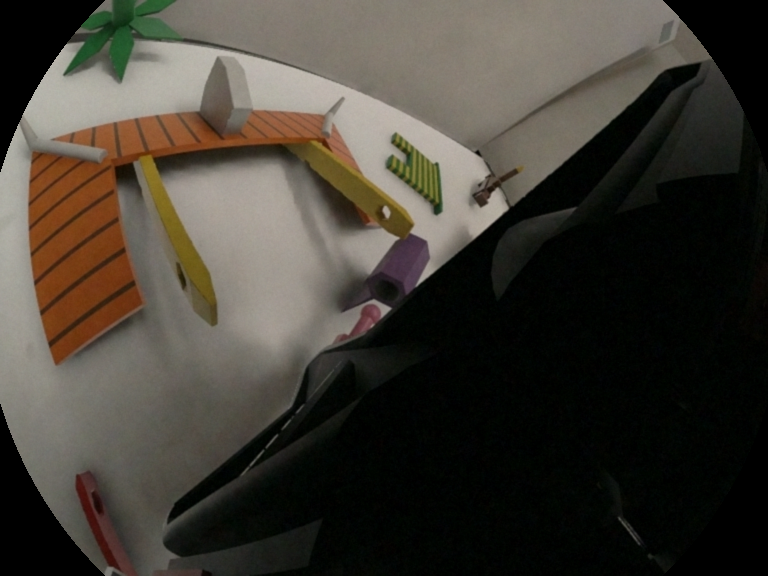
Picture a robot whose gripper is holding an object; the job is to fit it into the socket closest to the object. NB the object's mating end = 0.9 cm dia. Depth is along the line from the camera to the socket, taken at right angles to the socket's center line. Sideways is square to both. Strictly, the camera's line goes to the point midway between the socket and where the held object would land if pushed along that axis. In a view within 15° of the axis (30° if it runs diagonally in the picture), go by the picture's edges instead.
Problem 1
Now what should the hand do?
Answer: Tilt the object's back end 8° nearer to the camera, pivoting on its leading end. Move the object 7 mm nearer to the camera. Then push it straight in.
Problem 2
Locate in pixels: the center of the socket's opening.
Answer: [386, 290]
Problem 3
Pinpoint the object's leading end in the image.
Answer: [375, 306]
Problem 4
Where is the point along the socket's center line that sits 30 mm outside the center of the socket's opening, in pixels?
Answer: [354, 341]
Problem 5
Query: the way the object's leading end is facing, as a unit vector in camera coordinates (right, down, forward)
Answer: [0.44, -0.68, 0.59]
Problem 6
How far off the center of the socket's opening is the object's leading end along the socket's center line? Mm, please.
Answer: 5 mm
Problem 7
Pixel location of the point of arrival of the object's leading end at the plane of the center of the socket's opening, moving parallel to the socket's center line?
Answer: [380, 299]
